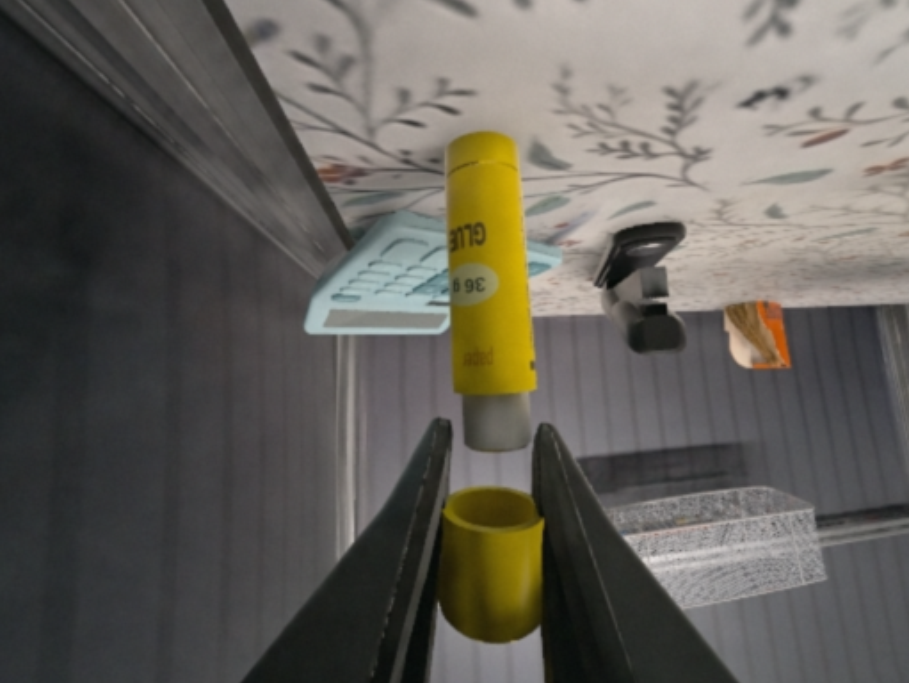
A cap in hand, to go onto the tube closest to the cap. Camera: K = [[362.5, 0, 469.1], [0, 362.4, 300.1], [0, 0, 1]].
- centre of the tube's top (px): (497, 444)
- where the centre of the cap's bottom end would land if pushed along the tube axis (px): (490, 456)
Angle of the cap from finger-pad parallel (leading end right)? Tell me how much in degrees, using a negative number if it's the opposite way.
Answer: -1
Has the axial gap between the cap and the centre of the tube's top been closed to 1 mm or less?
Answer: no
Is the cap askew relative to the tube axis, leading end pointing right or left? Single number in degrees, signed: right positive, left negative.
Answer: 4
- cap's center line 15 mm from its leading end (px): (492, 570)
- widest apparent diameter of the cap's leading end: 104 px
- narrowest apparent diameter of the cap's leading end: 47 px
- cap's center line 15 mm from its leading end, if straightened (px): (496, 572)
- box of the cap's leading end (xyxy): [441, 486, 545, 533]
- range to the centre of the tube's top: 11.3 cm
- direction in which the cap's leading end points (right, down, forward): [0.02, -0.99, 0.11]
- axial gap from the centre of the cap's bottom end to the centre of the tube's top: 11.8 mm
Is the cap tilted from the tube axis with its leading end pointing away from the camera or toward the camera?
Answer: toward
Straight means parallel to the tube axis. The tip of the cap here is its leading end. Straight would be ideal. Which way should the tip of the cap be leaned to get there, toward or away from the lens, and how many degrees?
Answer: Away from the lens, 2°
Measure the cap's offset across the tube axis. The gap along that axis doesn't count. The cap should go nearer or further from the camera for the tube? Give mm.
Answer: Further, 12.5 mm.
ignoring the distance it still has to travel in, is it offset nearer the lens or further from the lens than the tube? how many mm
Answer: nearer the lens, 12.5 mm
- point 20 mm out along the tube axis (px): (502, 519)
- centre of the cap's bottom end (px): (493, 506)
